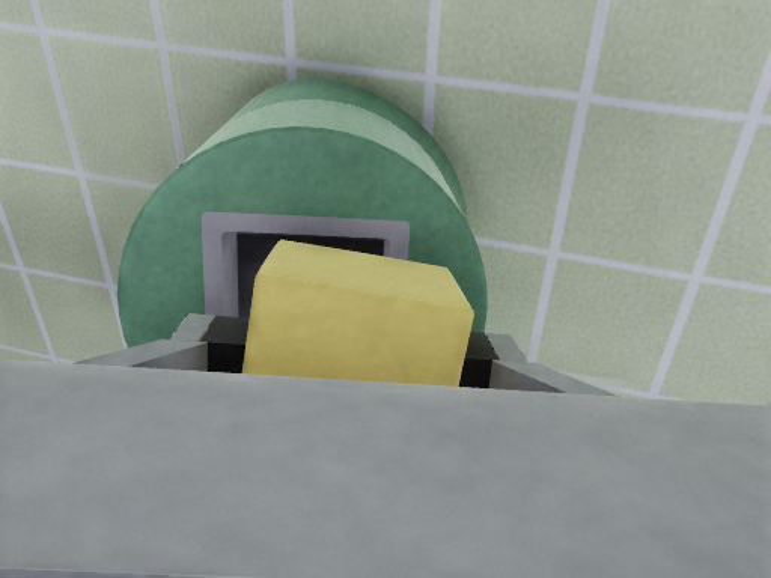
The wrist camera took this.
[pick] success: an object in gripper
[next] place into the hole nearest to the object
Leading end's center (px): (349, 336)
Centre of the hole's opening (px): (304, 313)
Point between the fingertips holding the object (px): (348, 359)
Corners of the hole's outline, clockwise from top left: (221, 231), (390, 238), (380, 388), (225, 382)
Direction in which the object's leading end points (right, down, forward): [-0.06, -0.22, 0.97]
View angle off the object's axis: 17 degrees
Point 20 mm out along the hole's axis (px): (298, 355)
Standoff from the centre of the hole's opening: 13 mm
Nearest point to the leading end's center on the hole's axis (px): (300, 338)
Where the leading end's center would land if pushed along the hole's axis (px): (349, 310)
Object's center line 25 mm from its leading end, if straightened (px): (348, 400)
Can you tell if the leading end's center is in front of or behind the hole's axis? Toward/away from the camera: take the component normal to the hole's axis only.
In front
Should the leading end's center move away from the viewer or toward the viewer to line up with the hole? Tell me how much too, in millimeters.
Away, 1 mm
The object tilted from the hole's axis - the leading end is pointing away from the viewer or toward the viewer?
Away
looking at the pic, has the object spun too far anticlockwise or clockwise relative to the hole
clockwise
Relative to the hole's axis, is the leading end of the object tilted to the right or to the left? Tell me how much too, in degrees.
0 degrees
